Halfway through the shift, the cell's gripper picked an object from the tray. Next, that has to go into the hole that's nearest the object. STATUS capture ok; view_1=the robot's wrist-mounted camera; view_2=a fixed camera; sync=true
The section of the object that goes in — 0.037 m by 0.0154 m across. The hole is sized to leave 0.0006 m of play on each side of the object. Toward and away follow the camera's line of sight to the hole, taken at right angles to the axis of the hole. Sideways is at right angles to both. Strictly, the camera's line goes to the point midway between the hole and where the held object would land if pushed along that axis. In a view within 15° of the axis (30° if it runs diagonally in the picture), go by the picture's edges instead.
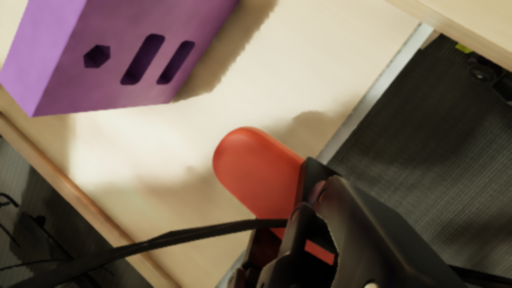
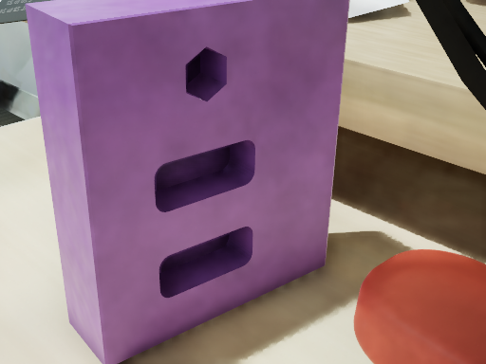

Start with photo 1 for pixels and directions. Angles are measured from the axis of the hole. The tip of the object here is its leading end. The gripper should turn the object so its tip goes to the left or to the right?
So the tip goes to the right.
